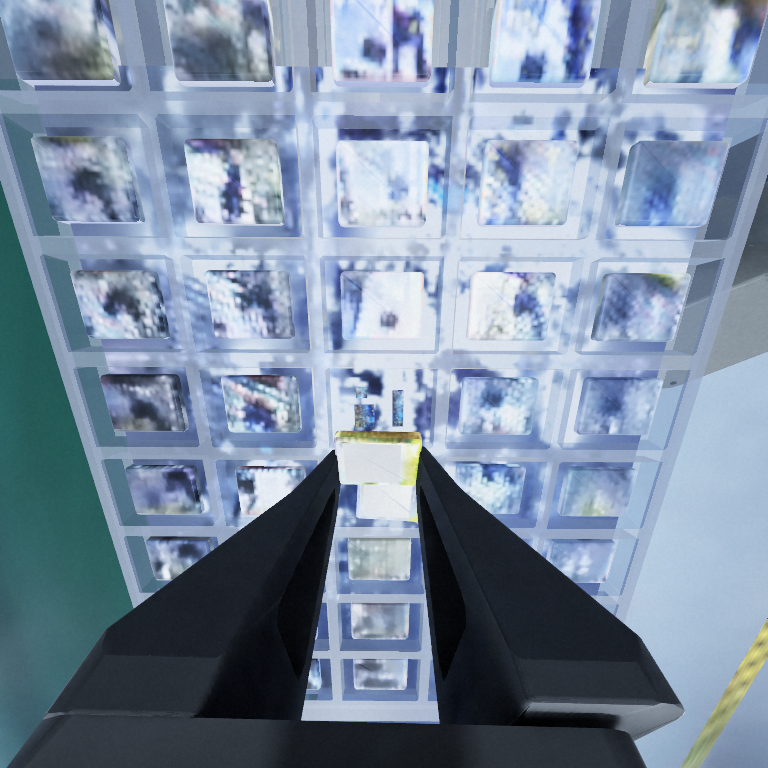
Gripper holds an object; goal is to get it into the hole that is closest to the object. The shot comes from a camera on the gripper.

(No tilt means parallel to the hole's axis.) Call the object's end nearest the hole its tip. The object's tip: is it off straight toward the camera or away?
Toward, by 18°.

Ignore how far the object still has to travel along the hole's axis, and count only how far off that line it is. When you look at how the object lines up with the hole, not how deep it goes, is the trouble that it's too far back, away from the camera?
Yes

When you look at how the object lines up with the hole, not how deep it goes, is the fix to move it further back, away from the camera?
No

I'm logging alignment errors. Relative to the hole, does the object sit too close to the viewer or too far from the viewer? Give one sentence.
It sits too far from the viewer.
